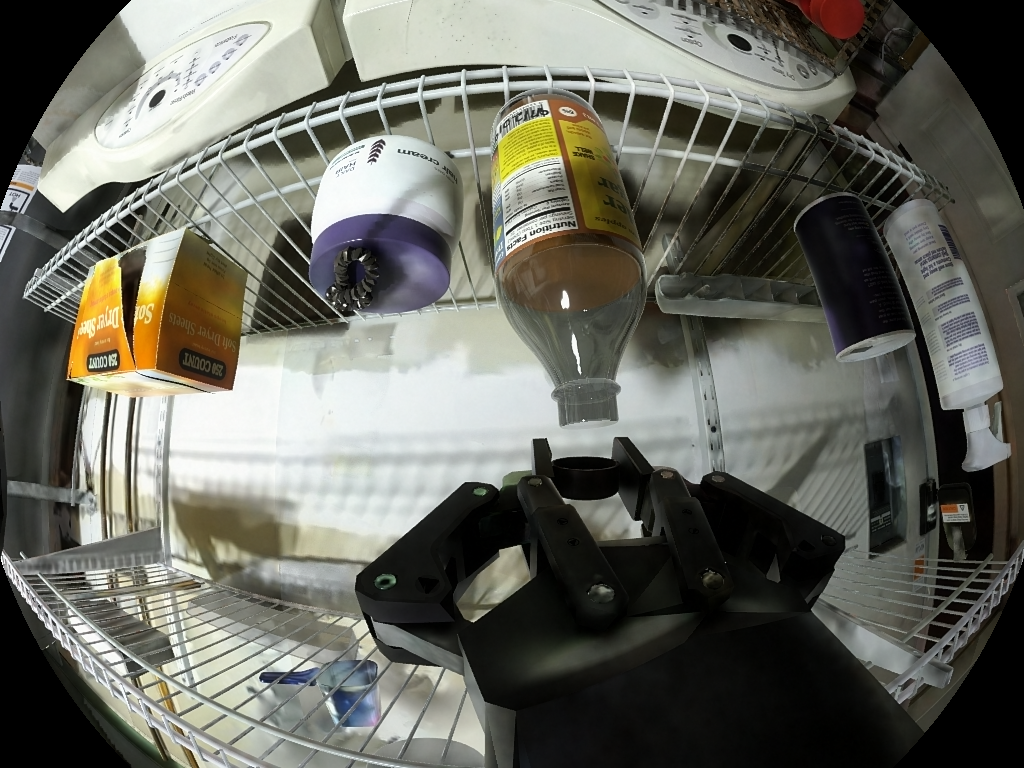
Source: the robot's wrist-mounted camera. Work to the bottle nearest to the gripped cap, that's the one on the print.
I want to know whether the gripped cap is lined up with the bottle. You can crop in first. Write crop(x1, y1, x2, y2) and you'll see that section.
crop(510, 370, 650, 510)
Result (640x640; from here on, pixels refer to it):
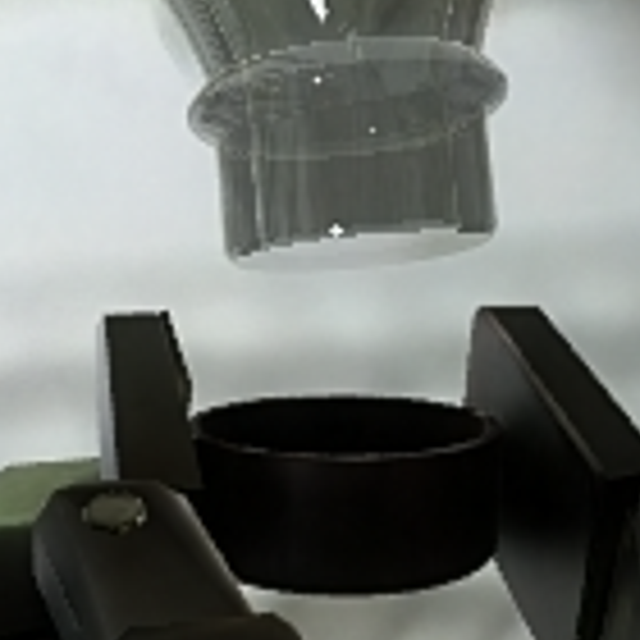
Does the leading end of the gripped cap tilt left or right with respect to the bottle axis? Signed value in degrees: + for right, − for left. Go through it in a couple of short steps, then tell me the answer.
Leading end at x=343, y=423
10 mm back along its center line: x=340, y=526
If it were straight, that would be at x=350, y=530
The difference has a component of 9.3 px left
At about 10.67 px/mm, that's 9.3 / 10.67 = 0.9 mm
Its rear end leans asin(0.9 / 10) = 5° that way, so its leading end points right
Answer: 5
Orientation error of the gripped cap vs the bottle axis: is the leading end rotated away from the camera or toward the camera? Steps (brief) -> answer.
If it were straight, the gripped cap would be seen about 88° from end-on
It's seen about 102° from end-on
Its rear end leans 102 - 88 = 14° away from the camera, so its leading end points toward the camera
Answer: Toward
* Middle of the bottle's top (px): x=360, y=254
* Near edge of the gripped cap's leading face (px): x=340, y=459
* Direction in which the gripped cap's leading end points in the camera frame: [0.00, -1.00, 0.01]
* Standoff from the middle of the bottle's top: 14.5 mm
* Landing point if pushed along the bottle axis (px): x=333, y=270
